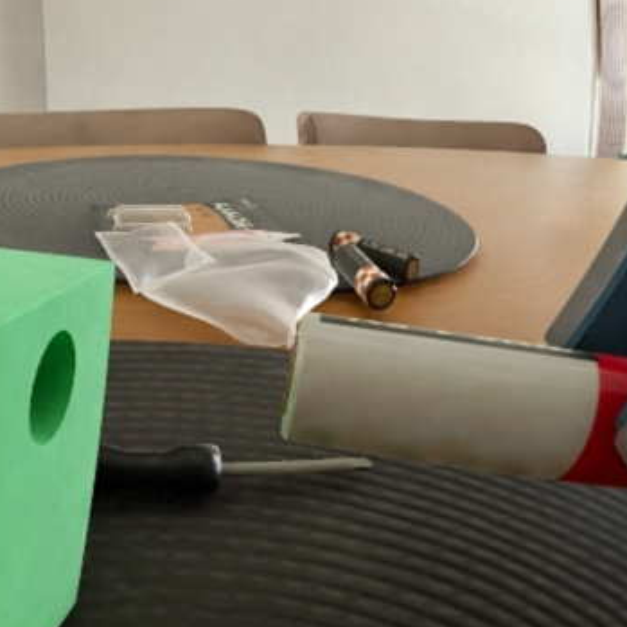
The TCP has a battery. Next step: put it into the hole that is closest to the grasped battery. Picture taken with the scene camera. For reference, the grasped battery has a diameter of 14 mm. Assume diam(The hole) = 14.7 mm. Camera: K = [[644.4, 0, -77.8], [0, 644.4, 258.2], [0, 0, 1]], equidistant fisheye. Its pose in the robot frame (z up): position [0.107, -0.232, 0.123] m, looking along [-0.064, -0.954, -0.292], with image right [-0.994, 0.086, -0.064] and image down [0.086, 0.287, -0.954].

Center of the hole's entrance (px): [54, 388]
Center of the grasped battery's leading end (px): [288, 374]
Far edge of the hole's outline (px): [72, 389]
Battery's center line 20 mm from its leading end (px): [456, 400]
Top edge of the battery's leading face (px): [299, 310]
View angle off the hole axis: 70°
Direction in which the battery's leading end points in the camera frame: [-0.83, -0.12, 0.54]
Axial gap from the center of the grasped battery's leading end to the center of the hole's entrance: 28.1 mm
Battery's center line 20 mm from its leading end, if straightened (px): [456, 398]
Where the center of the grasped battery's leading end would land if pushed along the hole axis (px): [56, 336]
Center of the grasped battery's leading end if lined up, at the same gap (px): [277, 431]
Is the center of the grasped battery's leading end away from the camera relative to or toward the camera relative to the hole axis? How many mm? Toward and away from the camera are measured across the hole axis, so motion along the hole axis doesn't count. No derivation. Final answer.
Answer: Toward, 2.8 mm
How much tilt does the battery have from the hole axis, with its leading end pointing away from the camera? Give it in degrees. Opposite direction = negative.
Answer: 0
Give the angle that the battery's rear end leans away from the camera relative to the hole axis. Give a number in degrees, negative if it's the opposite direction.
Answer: 0
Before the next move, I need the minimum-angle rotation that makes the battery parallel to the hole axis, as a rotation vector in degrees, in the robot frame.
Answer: [0, 0, 0]
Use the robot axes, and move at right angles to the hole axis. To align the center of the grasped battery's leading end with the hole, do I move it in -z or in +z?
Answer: -z
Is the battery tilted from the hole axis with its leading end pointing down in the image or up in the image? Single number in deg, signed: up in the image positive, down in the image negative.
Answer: 0
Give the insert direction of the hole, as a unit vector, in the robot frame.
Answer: [0.78, -0.62, 0.00]
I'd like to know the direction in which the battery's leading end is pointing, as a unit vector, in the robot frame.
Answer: [0.78, -0.62, 0.01]
